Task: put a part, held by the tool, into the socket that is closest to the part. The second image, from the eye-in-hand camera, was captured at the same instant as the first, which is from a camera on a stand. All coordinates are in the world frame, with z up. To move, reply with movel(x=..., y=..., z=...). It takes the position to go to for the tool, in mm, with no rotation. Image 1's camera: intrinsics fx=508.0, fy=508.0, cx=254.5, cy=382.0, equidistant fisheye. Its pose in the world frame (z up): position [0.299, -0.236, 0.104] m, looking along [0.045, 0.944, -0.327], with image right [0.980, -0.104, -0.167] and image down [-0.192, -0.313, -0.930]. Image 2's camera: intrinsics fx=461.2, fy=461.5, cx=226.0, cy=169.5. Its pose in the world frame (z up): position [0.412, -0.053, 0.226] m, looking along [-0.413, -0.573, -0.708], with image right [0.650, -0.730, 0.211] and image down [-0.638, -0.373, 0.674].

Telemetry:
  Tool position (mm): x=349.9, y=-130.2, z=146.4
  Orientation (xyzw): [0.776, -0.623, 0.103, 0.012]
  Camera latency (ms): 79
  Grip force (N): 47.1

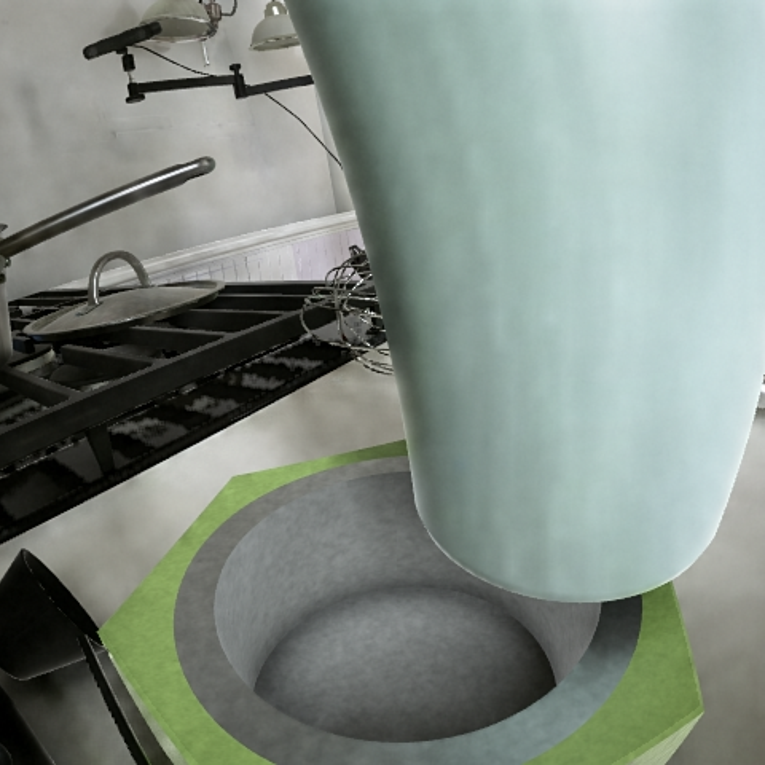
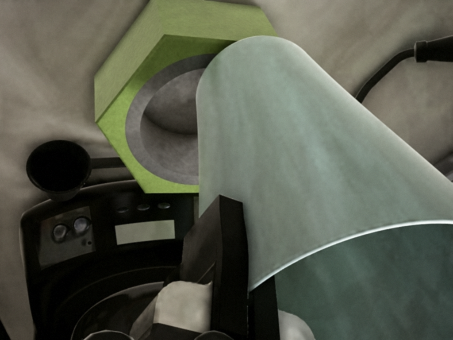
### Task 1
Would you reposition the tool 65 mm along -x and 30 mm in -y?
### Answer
movel(x=284.9, y=-160.2, z=146.4)
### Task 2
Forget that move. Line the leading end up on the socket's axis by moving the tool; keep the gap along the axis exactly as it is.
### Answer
movel(x=318.1, y=-127.9, z=146.4)
